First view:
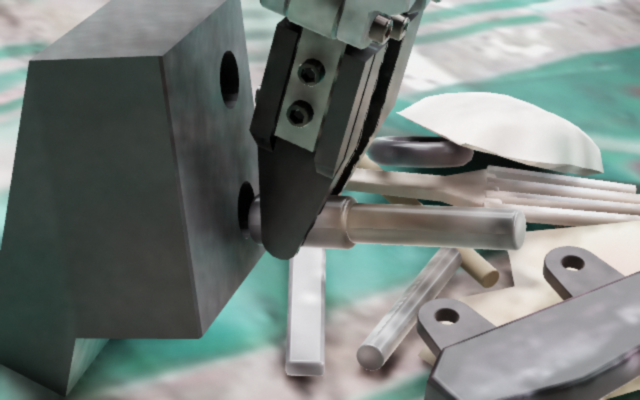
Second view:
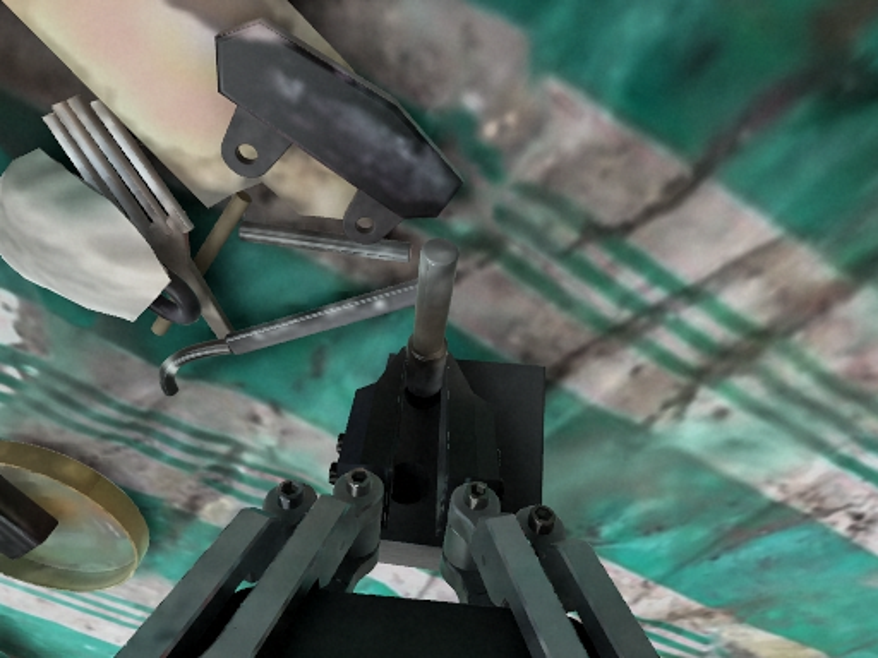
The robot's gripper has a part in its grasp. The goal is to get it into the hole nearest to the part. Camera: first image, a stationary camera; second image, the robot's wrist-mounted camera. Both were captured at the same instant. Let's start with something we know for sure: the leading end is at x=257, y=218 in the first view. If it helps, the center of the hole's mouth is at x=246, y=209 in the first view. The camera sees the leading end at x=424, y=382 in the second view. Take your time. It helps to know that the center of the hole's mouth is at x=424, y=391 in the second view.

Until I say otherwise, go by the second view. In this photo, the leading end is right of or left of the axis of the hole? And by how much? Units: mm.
Right, 0.5 mm
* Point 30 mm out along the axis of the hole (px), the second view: x=414, y=338
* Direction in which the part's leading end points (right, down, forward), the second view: [-0.07, 0.58, 0.81]
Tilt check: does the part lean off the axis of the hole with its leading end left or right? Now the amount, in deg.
Left, 7°
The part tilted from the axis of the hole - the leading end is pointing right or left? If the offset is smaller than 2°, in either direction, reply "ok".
Left
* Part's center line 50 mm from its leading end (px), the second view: x=433, y=282
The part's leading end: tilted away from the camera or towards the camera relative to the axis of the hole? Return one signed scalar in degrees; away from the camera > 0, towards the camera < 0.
+2
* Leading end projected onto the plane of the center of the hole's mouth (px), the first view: x=248, y=218
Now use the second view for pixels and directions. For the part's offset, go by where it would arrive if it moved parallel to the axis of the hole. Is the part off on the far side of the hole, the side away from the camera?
Yes
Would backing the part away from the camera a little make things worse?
Yes
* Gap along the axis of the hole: 2.2 mm
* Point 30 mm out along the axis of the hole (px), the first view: x=376, y=207
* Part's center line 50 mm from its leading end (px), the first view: x=468, y=227
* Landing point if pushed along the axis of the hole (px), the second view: x=424, y=385
